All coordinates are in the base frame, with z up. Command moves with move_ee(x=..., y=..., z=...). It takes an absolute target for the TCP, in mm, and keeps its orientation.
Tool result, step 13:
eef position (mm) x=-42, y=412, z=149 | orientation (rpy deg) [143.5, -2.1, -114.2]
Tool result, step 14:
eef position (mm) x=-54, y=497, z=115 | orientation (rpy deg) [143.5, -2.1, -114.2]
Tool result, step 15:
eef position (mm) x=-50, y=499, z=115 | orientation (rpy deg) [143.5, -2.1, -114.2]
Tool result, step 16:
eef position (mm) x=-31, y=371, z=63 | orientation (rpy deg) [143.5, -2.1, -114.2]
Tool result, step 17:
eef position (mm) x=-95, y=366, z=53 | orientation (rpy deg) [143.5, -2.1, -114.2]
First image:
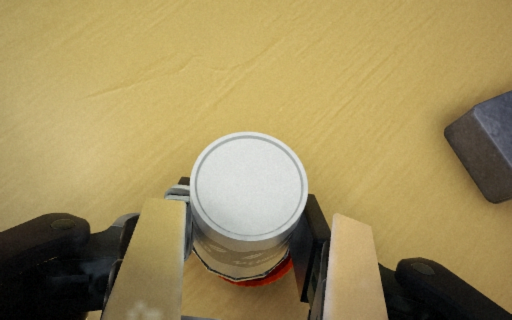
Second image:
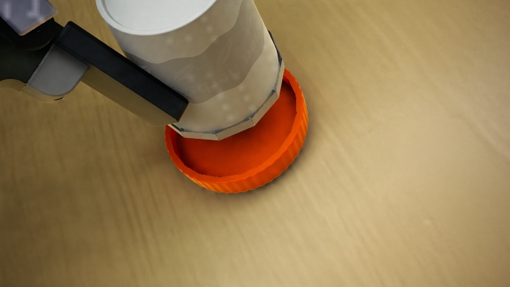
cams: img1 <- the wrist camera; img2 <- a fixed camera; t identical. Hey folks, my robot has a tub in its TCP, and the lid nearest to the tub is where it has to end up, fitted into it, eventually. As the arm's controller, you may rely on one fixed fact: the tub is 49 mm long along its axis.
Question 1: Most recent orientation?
[143.5, -2.1, -114.2]
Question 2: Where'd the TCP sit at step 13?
x=-42, y=412, z=149
